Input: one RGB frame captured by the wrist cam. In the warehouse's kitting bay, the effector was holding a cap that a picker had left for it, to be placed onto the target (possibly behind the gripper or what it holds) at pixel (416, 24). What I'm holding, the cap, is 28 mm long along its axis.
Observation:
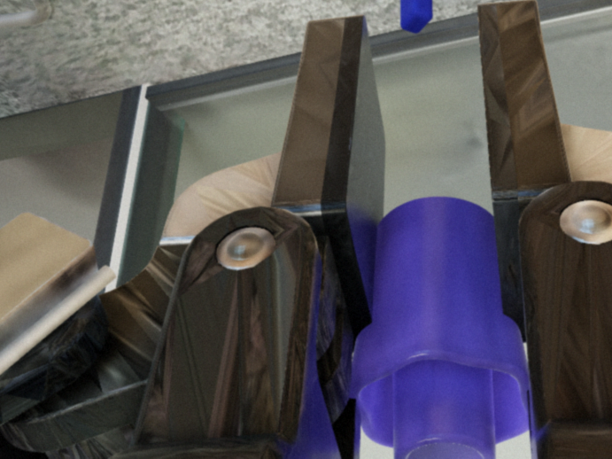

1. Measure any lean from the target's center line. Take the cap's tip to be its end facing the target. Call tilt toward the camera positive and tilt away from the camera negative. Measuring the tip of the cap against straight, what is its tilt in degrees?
-19.3°
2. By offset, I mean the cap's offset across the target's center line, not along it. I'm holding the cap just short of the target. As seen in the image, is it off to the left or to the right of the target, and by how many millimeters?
To the right, 2.3 mm
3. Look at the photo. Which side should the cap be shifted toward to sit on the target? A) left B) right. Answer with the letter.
A
